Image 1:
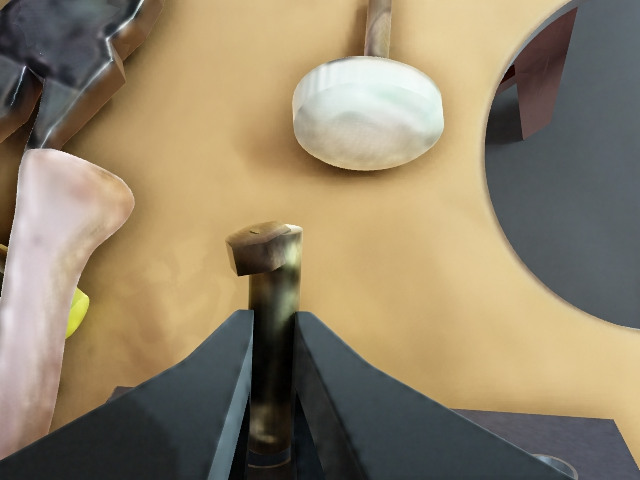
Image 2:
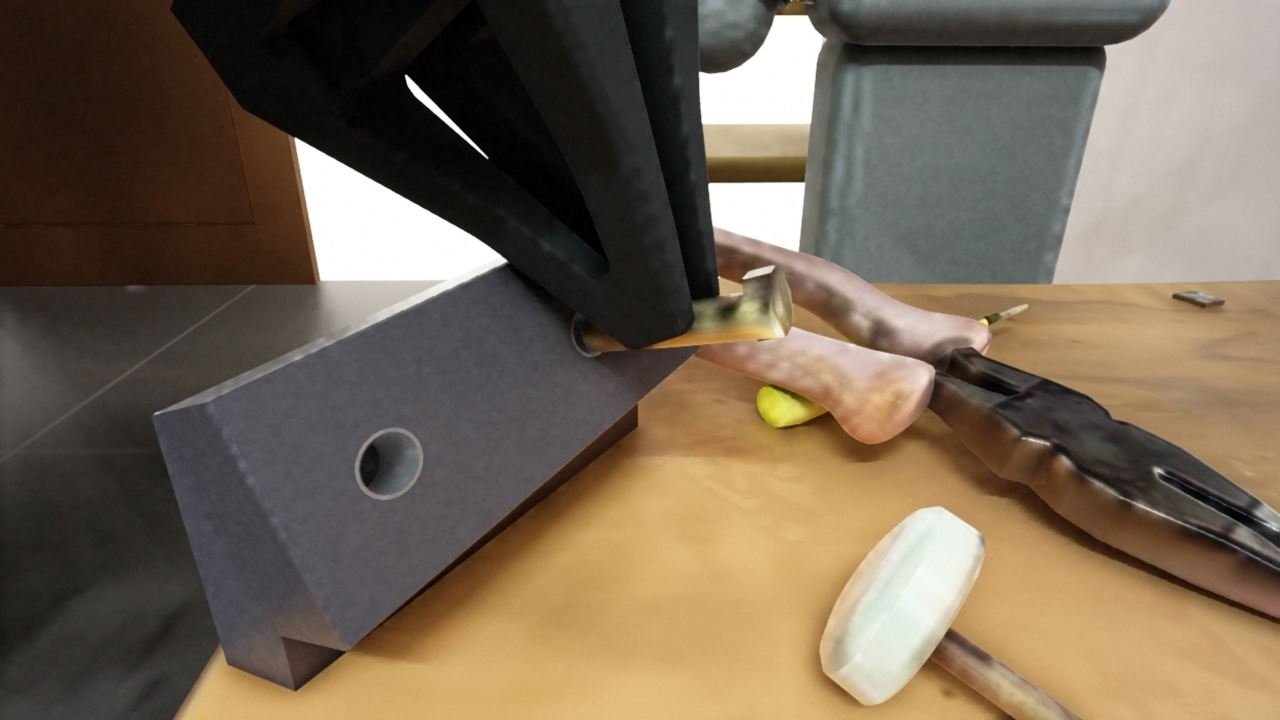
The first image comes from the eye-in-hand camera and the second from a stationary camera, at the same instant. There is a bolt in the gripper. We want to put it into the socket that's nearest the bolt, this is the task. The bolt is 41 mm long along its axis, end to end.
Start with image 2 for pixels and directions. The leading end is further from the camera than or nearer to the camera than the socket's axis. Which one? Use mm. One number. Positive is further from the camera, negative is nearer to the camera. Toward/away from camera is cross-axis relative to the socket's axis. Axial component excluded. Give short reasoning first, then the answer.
Image 2: leading end at x=592, y=332, socket at x=590, y=331
Image 1: leading end at x=267, y=446, socket at x=263, y=451
Let g be the gap along the axis, d the offset away from image 2's camera, and s the offset downward in image 2
s ≈ 0.2 mm
In image 2 it looks 0.3 mm out along the axis: 0.74 g + 0.67 d = 0.3
In image 1 it looks 0.7 mm across the axis (right is positive): -0.92 d + 0.38 s = 0.7
Solving: g = 1.0 mm, d = -0.7 mm
Final answer: -0.7
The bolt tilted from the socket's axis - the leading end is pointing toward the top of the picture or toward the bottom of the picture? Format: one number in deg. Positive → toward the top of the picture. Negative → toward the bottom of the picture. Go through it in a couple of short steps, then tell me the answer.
Leading end at x=592, y=332
30 mm back along its center line: x=727, y=317
If it were straight, that would be at x=723, y=304
The difference has a component of 13.9 px toward the bottom of the picture
At about 5.98 px/mm, that's 13.9 / 5.98 = 2.3 mm
Its rear end leans asin(2.3 / 30) = 4° that way, so its leading end points toward the top of the picture
Final answer: +4
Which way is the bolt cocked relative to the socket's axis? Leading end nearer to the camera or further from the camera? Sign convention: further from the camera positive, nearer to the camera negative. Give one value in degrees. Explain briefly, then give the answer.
If it were straight, the bolt would be seen about 48° from end-on
It's seen about 49° from end-on
Its rear end leans 49 - 48 = 1° further from the camera, so its leading end points nearer to the camera
Final answer: -1
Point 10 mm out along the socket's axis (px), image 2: x=629, y=323
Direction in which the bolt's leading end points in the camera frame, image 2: [-0.80, 0.06, 0.60]
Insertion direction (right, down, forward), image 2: [-0.77, 0.13, 0.62]
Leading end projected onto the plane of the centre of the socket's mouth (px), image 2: x=588, y=332
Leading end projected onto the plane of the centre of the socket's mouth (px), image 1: x=267, y=451
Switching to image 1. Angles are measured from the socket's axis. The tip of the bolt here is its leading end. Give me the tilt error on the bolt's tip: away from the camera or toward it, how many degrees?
Toward the camera, 5°
